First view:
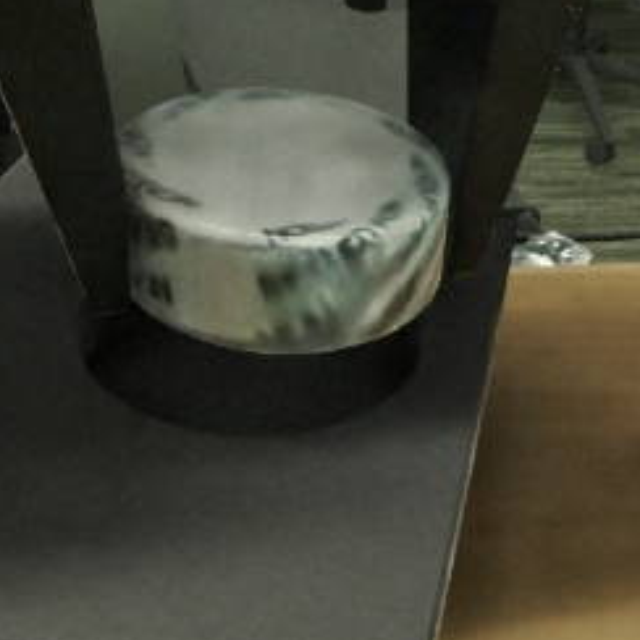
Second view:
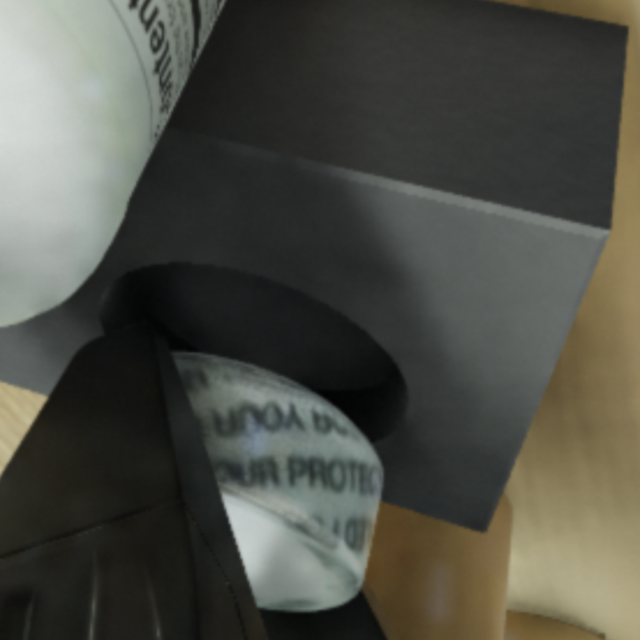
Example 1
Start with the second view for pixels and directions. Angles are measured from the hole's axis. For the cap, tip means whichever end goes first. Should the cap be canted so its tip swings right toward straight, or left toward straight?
Right
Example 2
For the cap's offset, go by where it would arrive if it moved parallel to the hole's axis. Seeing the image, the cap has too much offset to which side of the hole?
The right
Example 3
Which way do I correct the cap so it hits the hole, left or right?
left
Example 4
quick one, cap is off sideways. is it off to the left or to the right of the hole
to the right
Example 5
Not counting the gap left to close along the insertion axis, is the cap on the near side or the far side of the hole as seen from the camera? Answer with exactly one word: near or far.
far
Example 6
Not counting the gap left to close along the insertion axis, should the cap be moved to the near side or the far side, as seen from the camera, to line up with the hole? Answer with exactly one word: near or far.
near
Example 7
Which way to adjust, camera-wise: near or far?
Near.
